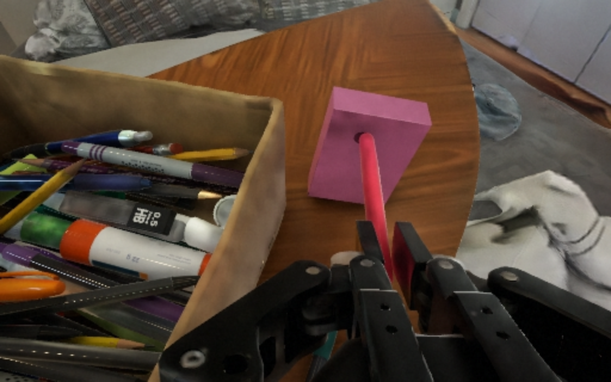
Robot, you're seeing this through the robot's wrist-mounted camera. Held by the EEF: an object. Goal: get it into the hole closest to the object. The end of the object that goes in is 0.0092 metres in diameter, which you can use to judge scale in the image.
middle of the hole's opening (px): [361, 137]
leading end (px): [366, 136]
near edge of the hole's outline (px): [361, 131]
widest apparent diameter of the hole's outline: 16 px
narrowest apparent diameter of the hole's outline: 12 px
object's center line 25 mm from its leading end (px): [369, 165]
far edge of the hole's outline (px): [362, 143]
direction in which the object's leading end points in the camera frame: [0.04, -0.73, 0.68]
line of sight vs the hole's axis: 44°
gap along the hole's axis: 9.5 mm
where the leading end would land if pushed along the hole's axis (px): [365, 126]
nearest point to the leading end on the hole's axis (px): [362, 148]
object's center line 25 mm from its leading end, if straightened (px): [368, 167]
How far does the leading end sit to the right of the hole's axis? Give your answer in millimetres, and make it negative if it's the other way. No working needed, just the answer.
2.7
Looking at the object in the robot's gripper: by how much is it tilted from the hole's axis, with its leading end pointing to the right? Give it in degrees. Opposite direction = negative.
-1
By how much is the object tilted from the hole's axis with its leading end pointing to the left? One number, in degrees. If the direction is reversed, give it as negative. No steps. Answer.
1
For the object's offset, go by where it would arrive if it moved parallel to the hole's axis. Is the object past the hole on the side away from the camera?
No
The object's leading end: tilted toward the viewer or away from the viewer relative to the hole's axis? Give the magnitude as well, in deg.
4° away
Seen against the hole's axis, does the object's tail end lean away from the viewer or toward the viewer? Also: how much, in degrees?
4° toward
